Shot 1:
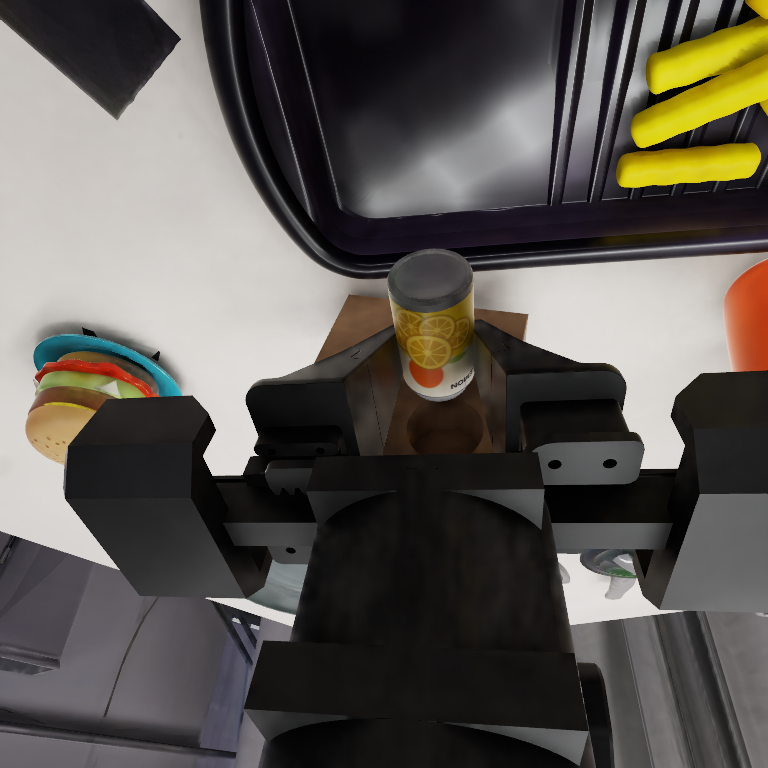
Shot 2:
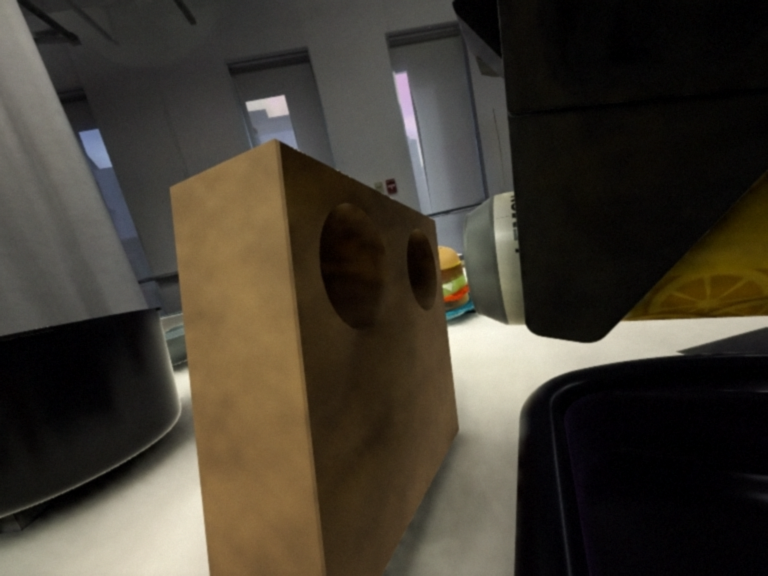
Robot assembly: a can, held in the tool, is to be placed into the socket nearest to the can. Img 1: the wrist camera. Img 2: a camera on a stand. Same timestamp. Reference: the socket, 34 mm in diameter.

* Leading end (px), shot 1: (439, 378)
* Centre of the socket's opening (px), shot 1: (444, 428)
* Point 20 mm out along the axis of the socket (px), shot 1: (442, 400)
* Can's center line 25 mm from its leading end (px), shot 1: (435, 334)
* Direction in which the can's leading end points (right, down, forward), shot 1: [0.15, 0.63, 0.76]
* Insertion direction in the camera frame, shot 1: [0.13, 0.63, 0.77]
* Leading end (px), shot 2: (474, 264)
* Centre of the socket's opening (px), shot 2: (360, 267)
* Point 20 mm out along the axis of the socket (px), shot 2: (430, 255)
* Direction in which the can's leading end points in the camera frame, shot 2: [-0.89, 0.10, 0.45]
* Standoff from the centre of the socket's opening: 29.6 mm
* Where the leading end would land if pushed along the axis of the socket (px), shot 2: (364, 279)
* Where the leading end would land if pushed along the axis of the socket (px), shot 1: (442, 421)
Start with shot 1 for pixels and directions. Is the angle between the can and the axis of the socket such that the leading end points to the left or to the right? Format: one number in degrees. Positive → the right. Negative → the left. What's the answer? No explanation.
1
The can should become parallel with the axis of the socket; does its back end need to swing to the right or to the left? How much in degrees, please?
1 degree right
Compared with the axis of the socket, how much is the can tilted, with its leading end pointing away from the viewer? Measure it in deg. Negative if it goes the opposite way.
0
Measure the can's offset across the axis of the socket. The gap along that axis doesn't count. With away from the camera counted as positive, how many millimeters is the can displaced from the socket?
3.8 mm
